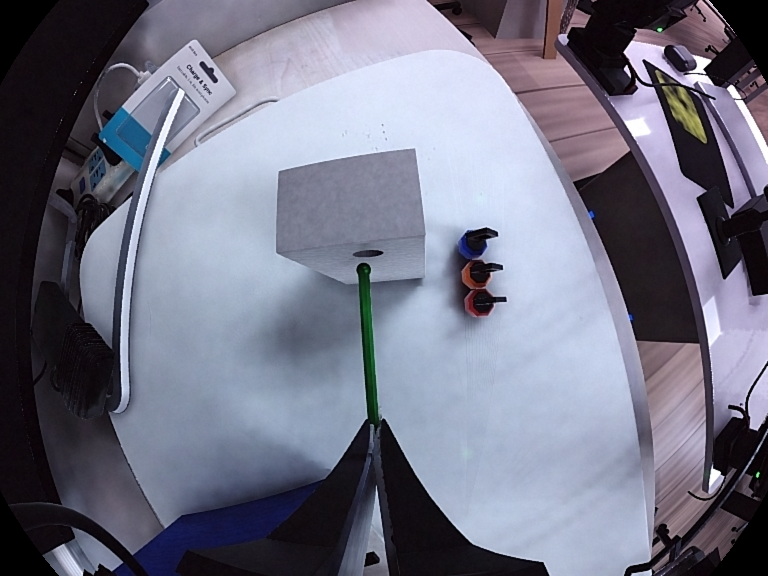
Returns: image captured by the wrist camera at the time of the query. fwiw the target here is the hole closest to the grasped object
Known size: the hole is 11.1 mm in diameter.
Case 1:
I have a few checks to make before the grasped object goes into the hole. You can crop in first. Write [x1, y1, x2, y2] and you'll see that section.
[320, 230, 430, 340]
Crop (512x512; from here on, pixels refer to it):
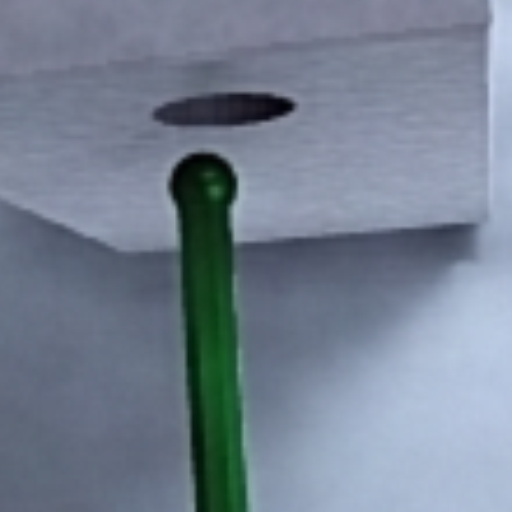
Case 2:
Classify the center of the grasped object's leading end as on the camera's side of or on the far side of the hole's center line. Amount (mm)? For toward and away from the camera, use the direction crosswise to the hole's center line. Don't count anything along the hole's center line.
Far side, 4 mm
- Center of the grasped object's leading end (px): (201, 152)
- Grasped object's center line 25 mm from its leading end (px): (220, 472)
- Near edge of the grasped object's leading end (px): (200, 146)
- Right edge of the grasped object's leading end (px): (232, 150)
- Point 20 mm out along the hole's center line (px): (240, 373)
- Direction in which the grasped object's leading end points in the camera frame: [-0.06, -0.99, 0.12]
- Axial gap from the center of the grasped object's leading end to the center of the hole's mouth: 2 mm
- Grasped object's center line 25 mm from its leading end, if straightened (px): (222, 472)
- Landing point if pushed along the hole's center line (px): (199, 123)
